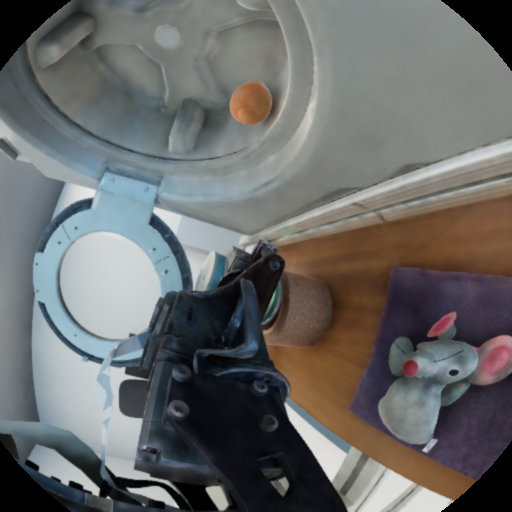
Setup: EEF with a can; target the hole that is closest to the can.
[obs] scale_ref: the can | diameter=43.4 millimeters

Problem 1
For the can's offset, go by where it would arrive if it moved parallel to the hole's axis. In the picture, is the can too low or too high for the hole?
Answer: It's too high in the picture.
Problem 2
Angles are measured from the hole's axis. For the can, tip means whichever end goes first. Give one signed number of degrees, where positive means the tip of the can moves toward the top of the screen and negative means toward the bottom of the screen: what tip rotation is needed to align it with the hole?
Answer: 5
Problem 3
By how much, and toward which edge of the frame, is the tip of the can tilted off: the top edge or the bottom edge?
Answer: 5° toward the bottom edge
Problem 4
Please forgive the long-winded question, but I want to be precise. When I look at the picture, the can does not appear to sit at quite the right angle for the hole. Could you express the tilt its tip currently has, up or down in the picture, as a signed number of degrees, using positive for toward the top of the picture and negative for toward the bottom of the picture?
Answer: -5°
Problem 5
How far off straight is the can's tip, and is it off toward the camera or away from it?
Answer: 3°, away from the camera
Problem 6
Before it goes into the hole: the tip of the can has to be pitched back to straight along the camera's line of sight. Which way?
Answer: Toward the lens
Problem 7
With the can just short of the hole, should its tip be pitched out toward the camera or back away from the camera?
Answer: Out toward the camera
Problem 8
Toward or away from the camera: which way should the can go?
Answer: Away from the camera
